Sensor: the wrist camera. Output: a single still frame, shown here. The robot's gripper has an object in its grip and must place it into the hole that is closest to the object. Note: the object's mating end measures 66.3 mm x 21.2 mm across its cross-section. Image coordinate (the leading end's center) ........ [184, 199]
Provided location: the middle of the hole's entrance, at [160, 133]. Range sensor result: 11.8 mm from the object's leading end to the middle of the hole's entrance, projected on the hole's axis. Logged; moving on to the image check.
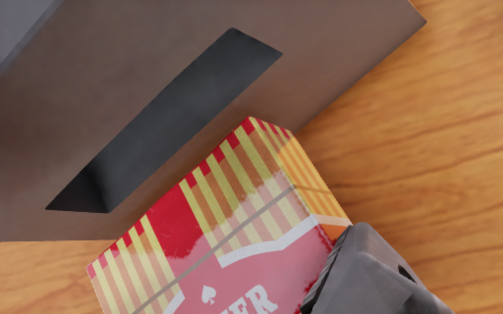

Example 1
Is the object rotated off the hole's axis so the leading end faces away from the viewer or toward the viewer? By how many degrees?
3° away

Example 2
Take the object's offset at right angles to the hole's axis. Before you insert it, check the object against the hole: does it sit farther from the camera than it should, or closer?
Farther

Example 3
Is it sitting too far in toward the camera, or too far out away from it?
Too far out away from it
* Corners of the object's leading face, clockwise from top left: [82, 267], [247, 112], [290, 128], [134, 267]
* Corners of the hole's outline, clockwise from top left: [39, 210], [229, 24], [284, 53], [109, 213]
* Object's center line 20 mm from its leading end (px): [216, 261]
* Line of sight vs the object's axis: 64°
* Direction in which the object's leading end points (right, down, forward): [-0.47, -0.77, 0.44]
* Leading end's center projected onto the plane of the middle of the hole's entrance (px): [166, 165]
